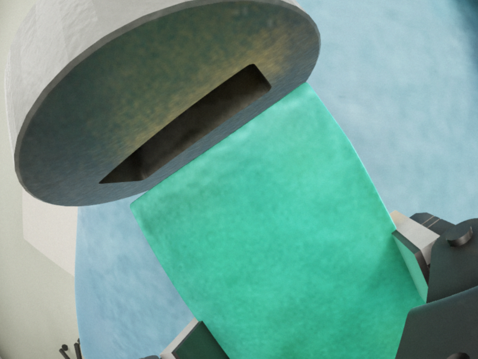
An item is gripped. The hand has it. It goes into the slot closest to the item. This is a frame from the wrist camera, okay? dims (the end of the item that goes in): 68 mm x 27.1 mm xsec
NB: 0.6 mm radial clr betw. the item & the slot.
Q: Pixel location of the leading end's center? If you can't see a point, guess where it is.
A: (221, 148)
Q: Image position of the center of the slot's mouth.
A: (183, 134)
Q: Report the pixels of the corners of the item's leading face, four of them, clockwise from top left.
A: (126, 202), (307, 76), (310, 99), (167, 194)
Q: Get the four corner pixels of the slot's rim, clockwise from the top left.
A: (97, 183), (253, 61), (273, 88), (143, 180)
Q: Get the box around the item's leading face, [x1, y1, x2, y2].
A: [126, 76, 310, 202]
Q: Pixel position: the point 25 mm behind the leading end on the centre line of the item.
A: (260, 216)
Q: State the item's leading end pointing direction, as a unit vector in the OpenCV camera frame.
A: [-0.51, -0.85, 0.16]
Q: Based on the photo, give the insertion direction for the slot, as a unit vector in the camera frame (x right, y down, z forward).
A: [-0.50, -0.85, 0.17]
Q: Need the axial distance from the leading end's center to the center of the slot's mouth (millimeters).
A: 12.4
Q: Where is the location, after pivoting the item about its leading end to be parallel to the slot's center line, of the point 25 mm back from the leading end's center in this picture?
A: (259, 216)
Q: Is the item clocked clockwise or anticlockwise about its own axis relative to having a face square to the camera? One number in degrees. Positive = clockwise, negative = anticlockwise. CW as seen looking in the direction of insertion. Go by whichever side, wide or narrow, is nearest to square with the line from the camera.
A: -16
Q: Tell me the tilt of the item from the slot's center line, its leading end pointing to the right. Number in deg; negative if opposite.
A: -1
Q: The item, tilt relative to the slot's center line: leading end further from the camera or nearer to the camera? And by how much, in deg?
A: 1° nearer
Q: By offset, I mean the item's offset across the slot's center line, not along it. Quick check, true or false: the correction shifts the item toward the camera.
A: False
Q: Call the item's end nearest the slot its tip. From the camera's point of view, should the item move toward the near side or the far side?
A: Toward the far side.
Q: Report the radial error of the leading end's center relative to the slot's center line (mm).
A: 10.4
